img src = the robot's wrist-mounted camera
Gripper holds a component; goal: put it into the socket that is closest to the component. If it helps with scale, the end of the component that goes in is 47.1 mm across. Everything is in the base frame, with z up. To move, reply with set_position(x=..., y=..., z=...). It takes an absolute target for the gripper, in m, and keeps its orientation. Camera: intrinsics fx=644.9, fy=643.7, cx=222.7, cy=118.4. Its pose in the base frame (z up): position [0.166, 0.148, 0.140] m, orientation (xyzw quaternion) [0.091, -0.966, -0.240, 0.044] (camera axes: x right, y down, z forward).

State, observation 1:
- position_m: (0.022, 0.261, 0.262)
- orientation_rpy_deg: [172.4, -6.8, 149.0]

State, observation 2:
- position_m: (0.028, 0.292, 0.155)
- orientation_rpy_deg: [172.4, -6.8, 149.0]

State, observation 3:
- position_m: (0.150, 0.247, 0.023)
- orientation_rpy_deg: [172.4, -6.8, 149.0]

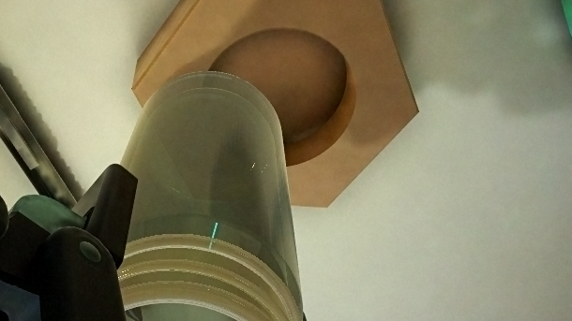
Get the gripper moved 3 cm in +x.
set_position(x=0.180, y=0.247, z=0.023)

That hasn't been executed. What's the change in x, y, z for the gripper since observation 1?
(0.128, -0.014, -0.239)

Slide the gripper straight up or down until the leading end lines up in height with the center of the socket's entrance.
set_position(x=0.150, y=0.247, z=0.014)

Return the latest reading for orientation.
[172.4, -6.8, 149.0]
